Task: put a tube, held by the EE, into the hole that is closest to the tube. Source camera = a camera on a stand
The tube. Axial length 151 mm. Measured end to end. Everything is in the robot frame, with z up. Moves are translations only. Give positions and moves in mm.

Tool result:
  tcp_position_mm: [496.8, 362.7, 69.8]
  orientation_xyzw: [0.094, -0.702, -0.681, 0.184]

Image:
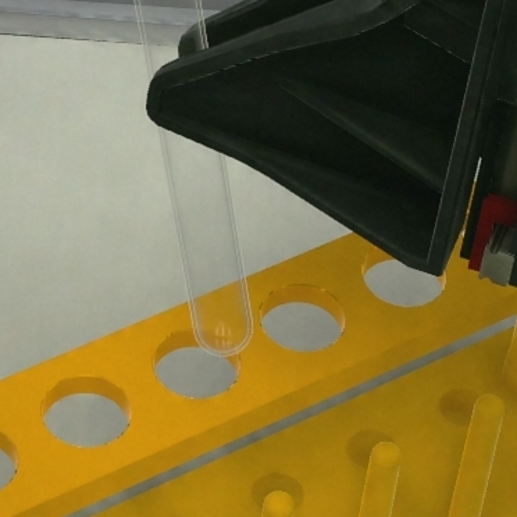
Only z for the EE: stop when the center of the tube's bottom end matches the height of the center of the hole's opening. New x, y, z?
[496.8, 362.7, 60.0]
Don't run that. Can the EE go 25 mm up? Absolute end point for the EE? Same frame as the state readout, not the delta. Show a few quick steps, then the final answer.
Now at [496.8, 362.7, 69.8]
Move by [0.0, 0.0, 25.0]
x: 496.8 + 0.0 = 496.8
y: 362.7 + 0.0 = 362.7
z: 69.8 + 25.0 = 94.8
Answer: [496.8, 362.7, 94.8]
